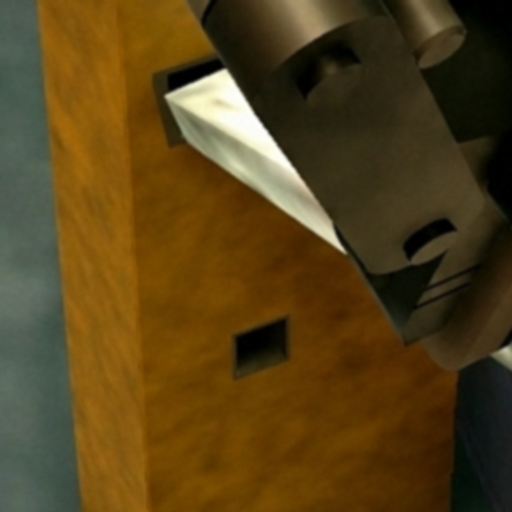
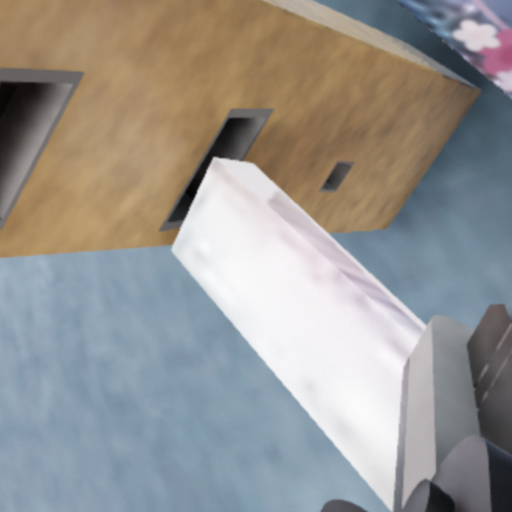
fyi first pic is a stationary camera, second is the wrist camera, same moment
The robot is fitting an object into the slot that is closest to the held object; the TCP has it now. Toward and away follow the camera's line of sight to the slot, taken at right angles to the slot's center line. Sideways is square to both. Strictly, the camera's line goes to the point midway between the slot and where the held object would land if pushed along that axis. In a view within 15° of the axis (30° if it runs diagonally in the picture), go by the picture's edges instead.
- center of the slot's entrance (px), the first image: (256, 79)
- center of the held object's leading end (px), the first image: (235, 90)
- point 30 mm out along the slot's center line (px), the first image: (366, 217)
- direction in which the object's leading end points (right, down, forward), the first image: [-0.51, -0.40, 0.76]
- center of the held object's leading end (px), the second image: (207, 204)
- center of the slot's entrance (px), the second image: (217, 169)
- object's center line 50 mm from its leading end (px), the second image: (394, 403)
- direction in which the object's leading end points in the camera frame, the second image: [-0.50, -0.39, 0.77]
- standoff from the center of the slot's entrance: 4.1 mm
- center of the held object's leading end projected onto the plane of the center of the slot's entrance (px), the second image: (193, 190)
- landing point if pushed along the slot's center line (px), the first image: (220, 72)
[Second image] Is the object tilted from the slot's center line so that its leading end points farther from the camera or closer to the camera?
farther
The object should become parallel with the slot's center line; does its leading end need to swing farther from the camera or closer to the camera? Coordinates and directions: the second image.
closer
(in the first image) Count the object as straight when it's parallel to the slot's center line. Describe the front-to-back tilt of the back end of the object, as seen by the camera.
Leaning toward the camera
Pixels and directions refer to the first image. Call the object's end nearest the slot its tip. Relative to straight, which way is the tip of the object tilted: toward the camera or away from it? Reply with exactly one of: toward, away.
away
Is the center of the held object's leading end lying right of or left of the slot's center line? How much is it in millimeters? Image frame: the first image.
left, 3.0 mm
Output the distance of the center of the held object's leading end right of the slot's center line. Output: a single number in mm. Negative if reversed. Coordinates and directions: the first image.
-3.0
